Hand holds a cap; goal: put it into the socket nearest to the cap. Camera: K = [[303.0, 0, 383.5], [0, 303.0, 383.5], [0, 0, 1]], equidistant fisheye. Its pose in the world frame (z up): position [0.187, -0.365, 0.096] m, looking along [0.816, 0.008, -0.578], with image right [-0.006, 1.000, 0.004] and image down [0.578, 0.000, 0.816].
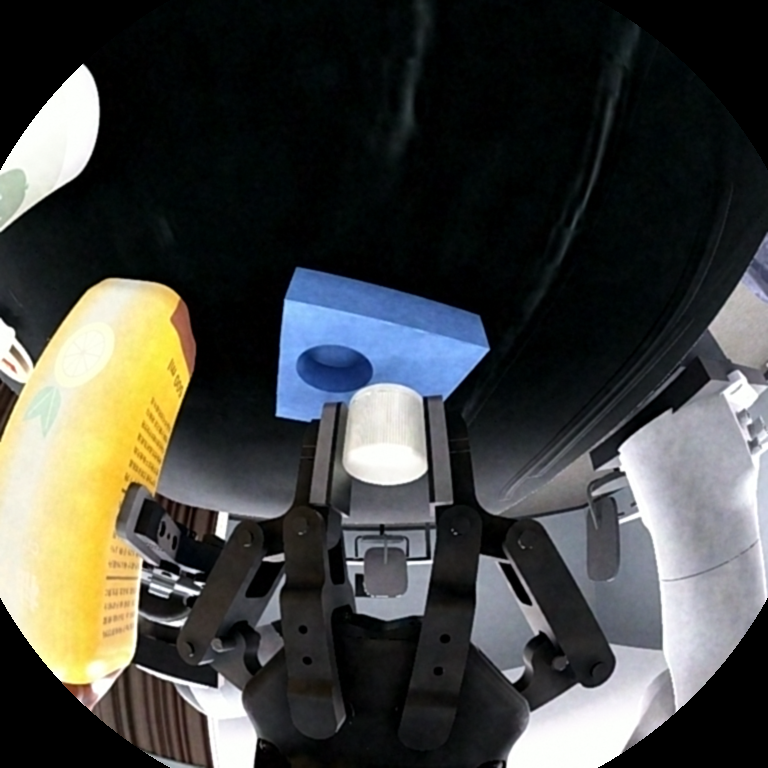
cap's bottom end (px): (387, 409)
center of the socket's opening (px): (334, 371)
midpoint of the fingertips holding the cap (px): (385, 426)
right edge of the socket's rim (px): (373, 373)
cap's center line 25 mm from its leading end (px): (385, 467)
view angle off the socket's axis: 53°
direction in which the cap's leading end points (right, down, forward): [0.03, -0.73, 0.68]
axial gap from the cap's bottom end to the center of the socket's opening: 17.2 mm
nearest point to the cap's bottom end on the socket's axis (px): (330, 406)
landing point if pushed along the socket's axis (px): (387, 373)
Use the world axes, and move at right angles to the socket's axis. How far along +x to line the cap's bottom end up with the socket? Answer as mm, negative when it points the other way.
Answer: -1.4
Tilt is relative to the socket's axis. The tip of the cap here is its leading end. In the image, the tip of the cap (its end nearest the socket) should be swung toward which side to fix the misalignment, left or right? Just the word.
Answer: left
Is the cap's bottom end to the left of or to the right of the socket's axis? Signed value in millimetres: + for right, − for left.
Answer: 21.9
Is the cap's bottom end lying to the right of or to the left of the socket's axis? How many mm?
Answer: right, 21.9 mm
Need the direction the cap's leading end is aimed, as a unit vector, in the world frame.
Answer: [0.13, 0.04, -0.99]
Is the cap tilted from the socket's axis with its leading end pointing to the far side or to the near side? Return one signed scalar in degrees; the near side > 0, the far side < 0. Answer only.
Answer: -7
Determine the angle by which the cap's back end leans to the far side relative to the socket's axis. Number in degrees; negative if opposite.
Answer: -7
